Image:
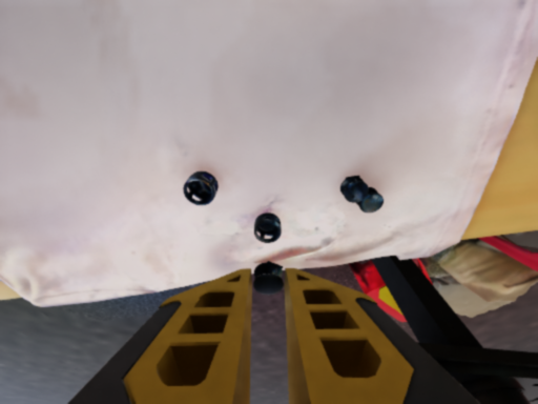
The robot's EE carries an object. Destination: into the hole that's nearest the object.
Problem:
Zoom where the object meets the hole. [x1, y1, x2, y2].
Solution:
[220, 200, 330, 310]
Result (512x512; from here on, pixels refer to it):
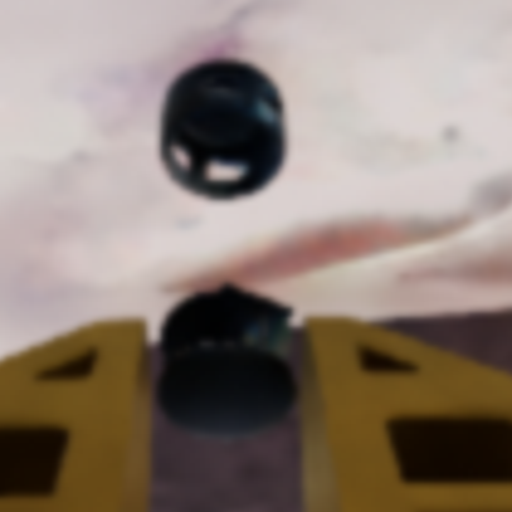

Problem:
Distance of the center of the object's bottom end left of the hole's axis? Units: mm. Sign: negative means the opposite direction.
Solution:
-0.2

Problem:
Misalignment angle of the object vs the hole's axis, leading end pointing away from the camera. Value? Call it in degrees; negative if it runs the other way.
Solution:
-1

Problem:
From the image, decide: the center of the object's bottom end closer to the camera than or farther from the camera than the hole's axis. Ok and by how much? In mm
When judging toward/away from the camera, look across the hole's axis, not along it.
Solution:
Closer, 1.7 mm

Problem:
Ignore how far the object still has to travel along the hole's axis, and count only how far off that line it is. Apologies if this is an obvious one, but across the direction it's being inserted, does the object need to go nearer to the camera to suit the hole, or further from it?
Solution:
further
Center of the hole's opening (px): [223, 155]
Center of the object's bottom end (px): [225, 332]
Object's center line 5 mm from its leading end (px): [226, 376]
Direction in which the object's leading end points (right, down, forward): [-0.01, -0.53, 0.85]
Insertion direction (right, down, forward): [-0.01, -0.52, 0.85]
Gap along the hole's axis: 29.1 mm
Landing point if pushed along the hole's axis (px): [224, 144]
